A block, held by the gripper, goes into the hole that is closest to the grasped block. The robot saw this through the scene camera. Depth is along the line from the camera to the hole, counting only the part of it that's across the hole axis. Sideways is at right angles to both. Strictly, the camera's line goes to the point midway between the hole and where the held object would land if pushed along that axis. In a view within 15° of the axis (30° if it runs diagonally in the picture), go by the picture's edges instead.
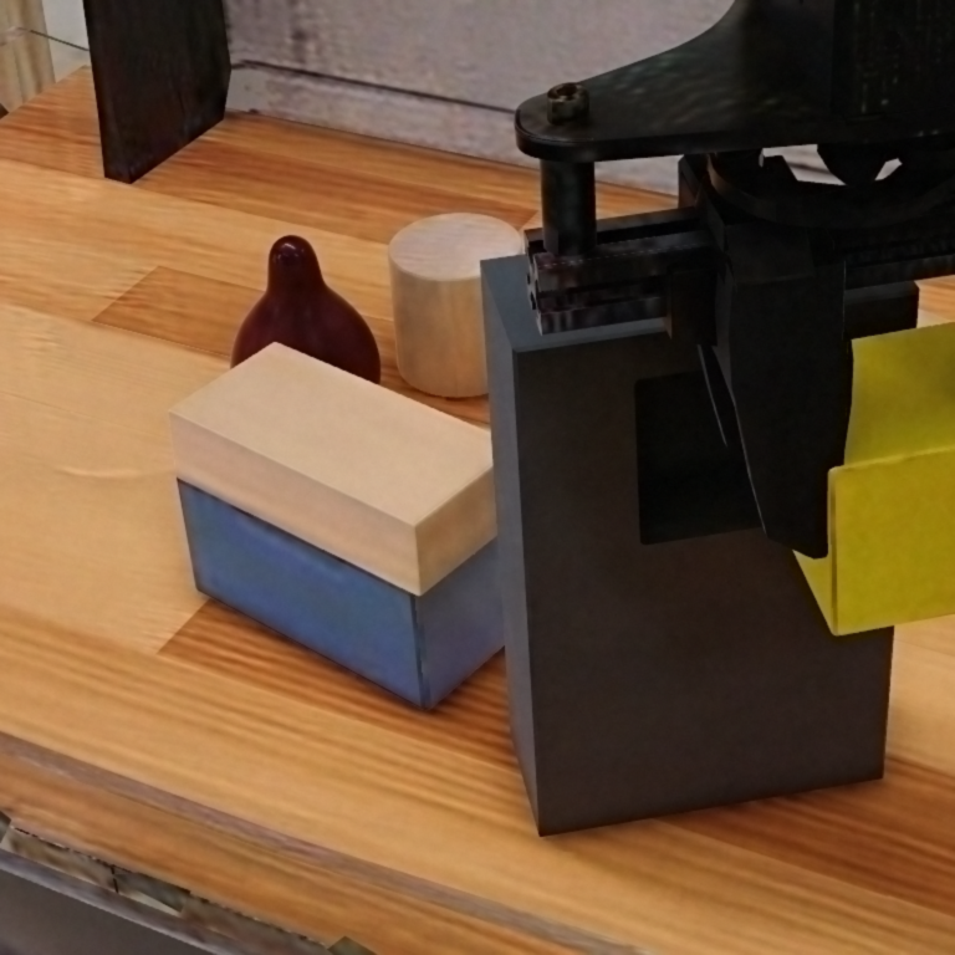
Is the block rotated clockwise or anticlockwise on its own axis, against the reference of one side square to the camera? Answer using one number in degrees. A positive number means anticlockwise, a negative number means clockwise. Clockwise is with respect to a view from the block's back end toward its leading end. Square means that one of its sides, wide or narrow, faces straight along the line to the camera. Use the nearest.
-24
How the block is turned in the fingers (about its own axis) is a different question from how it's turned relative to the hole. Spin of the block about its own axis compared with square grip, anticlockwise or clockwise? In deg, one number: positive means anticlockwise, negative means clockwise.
2
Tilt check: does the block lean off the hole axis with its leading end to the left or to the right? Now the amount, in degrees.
right, 1 degree
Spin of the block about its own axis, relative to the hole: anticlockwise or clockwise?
anticlockwise
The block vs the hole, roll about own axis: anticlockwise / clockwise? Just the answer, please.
anticlockwise
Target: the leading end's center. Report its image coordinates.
[862, 419]
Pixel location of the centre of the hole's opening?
[729, 451]
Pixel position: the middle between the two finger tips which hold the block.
[896, 491]
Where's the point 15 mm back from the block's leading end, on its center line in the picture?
[895, 479]
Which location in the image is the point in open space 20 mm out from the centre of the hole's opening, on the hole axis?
[768, 530]
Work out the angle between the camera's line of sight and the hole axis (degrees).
38 degrees
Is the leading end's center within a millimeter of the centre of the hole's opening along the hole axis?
no
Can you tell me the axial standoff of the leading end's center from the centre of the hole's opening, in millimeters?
4.2 mm
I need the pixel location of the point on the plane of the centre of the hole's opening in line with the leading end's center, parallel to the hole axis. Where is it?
[853, 404]
